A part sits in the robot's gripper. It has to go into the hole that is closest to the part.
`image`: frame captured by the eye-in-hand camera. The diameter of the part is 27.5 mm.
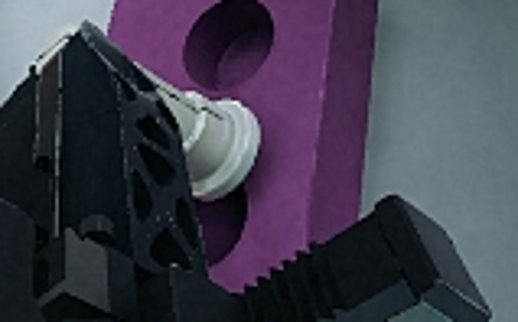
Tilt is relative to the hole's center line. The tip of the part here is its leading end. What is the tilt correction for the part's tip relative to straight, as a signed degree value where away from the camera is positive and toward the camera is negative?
+16°

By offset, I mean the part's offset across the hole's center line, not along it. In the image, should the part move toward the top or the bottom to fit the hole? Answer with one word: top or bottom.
bottom

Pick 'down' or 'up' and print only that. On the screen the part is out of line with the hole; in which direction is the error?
up
